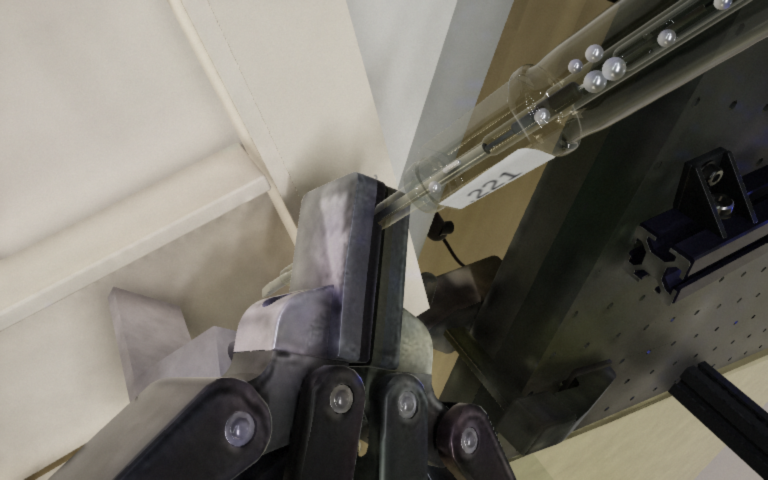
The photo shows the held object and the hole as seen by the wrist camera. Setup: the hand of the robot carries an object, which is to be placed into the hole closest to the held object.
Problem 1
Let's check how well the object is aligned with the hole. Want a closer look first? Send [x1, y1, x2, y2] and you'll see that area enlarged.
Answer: [150, 200, 330, 380]
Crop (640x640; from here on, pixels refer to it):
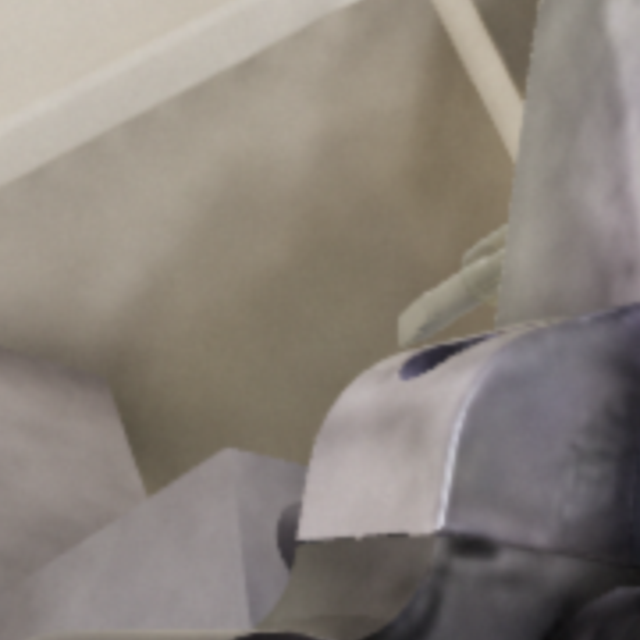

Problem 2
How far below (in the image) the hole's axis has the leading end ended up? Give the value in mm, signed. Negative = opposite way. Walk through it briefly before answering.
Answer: Leading end at [400, 333], hole at [315, 546]
Gap along the axis ≈ 9.2 mm
Pushed straight in, it lands at [318, 387]
Its miss has a component of 133.2 px up in the image
Scale that way ≈ 13.23 px/mm
Offset = 133.2 / 13.23 = 10.1 mm
So: -10.1

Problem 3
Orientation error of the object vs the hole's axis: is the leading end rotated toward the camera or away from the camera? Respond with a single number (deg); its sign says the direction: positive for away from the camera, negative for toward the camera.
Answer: 21

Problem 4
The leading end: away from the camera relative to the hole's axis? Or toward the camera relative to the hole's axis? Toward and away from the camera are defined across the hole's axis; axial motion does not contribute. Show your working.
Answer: Leading end at [400, 333], hole at [315, 546]
Gap along the axis ≈ 9.2 mm
Pushed straight in, it lands at [318, 387]
Its miss has a component of 87.8 px away from the camera
Scale that way ≈ 8.85 px/mm
Offset = 87.8 / 8.85 = 9.9 mm
So: away
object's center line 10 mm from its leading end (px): [466, 290]
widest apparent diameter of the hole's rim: 99 px
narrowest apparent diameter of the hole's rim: 68 px
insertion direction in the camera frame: [-0.78, 0.50, 0.37]
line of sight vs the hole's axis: 49°
